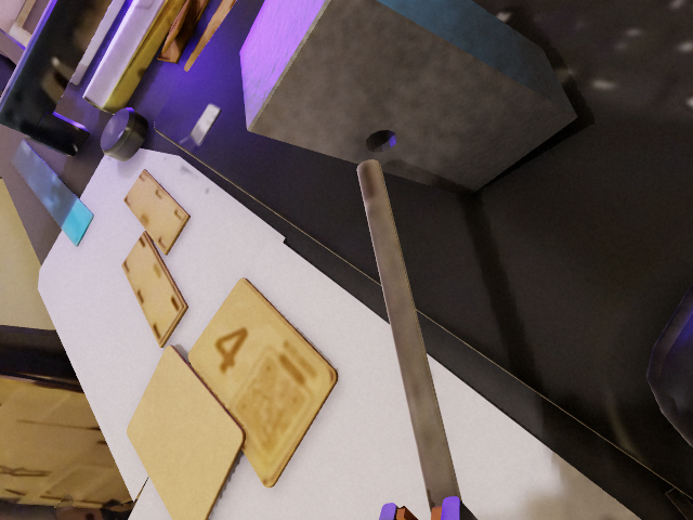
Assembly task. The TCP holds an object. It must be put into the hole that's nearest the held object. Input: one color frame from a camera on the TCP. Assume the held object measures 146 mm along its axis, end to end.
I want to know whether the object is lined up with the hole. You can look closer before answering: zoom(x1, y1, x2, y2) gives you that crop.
zoom(290, 100, 470, 280)
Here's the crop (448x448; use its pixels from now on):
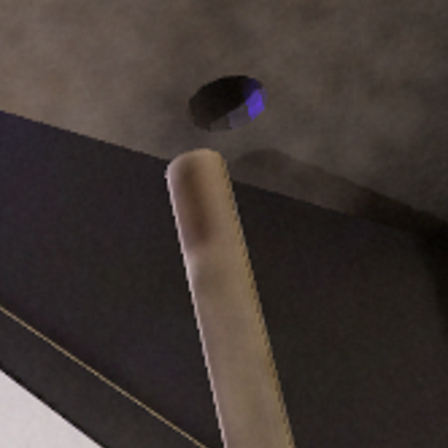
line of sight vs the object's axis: 55 degrees
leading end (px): (195, 168)
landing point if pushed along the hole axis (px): (188, 138)
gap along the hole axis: 4.9 mm
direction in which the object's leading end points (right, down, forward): [-0.17, -0.90, 0.41]
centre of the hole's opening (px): (227, 104)
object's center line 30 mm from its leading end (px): (241, 369)
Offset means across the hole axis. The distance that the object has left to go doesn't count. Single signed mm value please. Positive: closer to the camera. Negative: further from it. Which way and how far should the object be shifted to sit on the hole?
4.8
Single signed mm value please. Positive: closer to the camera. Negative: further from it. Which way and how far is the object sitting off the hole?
-4.8
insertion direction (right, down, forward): [-0.17, -0.89, 0.42]
